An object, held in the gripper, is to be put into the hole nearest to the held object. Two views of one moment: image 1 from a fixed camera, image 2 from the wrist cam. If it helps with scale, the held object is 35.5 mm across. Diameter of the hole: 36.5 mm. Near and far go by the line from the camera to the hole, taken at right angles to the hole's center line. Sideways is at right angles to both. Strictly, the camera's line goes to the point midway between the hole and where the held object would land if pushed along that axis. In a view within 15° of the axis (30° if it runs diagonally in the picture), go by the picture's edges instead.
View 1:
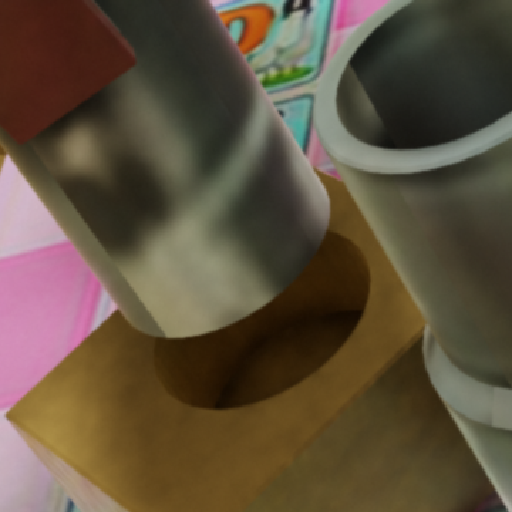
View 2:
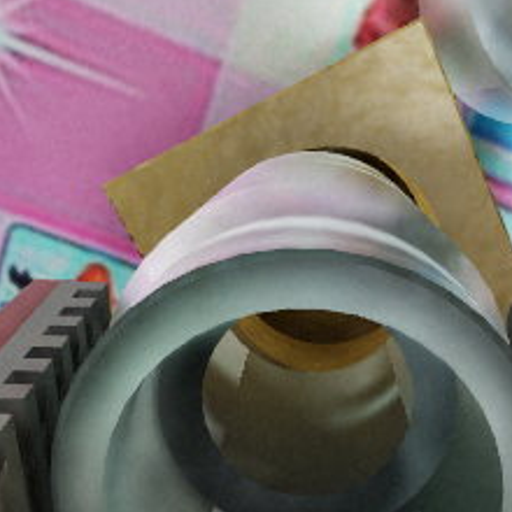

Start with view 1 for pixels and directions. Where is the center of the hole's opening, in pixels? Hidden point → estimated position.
(260, 316)
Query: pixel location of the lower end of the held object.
(222, 249)
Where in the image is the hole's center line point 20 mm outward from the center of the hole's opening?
(201, 226)
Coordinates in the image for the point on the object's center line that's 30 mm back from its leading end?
(125, 103)
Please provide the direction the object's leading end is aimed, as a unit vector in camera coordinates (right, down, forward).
[0.45, 0.67, 0.59]
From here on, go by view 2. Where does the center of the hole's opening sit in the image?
(331, 265)
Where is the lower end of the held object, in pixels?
(312, 277)
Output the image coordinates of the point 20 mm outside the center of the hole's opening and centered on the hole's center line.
(338, 290)
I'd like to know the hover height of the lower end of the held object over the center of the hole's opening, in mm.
12 mm
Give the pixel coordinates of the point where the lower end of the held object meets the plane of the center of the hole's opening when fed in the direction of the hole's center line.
(310, 264)
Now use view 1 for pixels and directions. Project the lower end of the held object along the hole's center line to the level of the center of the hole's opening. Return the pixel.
(257, 302)
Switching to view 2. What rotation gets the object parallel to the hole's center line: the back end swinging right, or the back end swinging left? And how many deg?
right, 2°
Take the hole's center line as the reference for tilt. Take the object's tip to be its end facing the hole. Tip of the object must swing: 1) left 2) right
1
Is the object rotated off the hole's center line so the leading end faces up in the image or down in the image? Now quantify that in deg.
up, 1°
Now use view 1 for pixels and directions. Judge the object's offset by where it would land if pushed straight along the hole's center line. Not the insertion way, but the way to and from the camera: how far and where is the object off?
3 mm too far from the camera
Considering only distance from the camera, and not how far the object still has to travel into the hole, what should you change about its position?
Move it closer to the camera
